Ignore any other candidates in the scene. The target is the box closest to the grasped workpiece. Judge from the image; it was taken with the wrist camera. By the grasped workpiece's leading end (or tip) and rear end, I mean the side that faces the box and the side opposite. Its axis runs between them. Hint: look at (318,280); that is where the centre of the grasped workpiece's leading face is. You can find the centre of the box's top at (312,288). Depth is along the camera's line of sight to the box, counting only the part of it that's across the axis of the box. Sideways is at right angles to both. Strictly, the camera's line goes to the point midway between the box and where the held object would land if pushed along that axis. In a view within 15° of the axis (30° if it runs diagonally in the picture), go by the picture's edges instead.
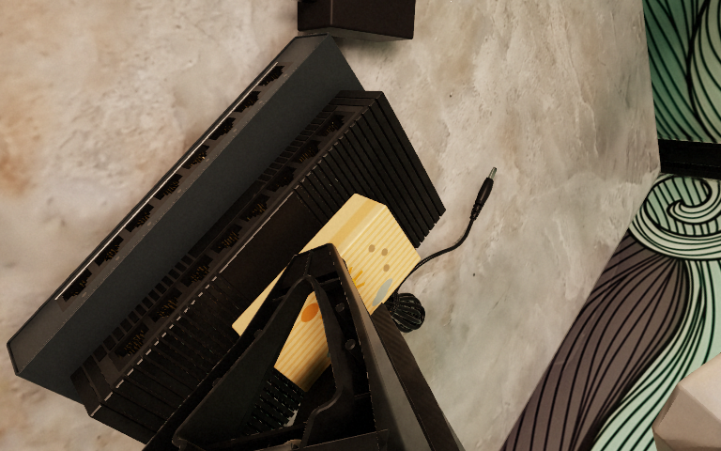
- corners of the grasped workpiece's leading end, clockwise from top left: (354,192), (391,243), (283,367), (230,325)
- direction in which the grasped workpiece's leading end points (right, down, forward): [-0.59, -0.28, 0.75]
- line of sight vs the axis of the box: 41 degrees
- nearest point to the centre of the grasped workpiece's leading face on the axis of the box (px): (330,298)
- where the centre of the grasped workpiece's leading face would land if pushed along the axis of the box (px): (300,271)

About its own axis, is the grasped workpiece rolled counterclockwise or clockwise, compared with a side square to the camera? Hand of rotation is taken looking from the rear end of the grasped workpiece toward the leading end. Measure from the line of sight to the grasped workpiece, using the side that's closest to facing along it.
clockwise

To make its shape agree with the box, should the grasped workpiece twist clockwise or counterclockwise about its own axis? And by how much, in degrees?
1 degree clockwise

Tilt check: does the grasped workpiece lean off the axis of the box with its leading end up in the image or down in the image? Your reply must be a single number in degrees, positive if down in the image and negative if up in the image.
-5

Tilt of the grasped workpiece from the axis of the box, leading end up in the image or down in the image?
up

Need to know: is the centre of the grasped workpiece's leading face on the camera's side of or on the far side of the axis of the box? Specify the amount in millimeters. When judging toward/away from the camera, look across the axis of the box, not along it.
8.9 mm to the camera's side

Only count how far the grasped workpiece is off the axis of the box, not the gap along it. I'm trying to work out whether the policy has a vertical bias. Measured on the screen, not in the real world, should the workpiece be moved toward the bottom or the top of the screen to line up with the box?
Bottom

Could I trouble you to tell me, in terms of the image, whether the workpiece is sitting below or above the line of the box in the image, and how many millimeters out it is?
Above, 3.6 mm
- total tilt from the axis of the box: 5 degrees
